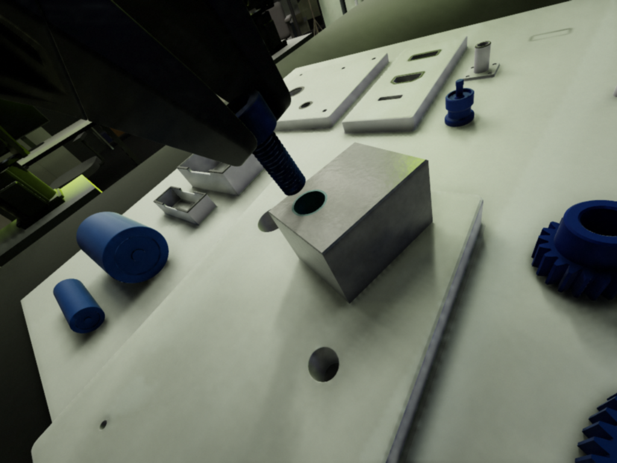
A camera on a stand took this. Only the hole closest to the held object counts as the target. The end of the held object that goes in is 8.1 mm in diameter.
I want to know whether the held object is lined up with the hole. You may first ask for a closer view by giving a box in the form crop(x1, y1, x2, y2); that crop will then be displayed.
crop(180, 70, 370, 260)
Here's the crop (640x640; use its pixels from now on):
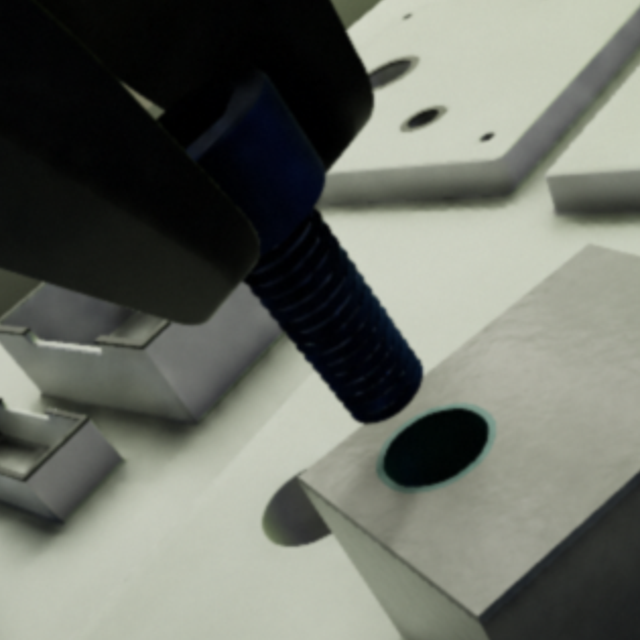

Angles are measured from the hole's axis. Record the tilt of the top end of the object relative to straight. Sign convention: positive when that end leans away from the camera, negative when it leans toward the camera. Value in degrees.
-5°

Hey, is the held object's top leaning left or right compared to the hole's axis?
left

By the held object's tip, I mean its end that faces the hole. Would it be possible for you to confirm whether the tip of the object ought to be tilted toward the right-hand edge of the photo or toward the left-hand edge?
It ought to be tilted toward the left-hand edge.

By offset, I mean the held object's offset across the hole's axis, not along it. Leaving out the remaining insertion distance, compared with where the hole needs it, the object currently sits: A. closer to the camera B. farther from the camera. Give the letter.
B

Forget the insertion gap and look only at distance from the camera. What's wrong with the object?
Too far from the camera.

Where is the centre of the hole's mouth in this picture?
(435, 446)

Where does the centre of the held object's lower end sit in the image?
(387, 391)

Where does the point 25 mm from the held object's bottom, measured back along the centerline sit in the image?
(219, 164)

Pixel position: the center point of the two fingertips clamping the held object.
(295, 214)

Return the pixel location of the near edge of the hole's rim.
(451, 477)

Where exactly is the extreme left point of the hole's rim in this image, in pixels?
(384, 472)

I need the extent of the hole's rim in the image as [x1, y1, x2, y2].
[383, 408, 488, 487]

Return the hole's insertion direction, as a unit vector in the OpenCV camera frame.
[0.36, 0.65, 0.66]

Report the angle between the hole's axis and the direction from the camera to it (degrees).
54°

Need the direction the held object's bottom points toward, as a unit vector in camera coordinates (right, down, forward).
[0.45, 0.54, 0.71]

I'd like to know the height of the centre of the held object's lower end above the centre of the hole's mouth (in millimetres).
4.9 mm

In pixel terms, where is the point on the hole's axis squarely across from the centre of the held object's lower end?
(415, 406)

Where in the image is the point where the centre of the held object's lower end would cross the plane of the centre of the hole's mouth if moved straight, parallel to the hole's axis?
(407, 430)
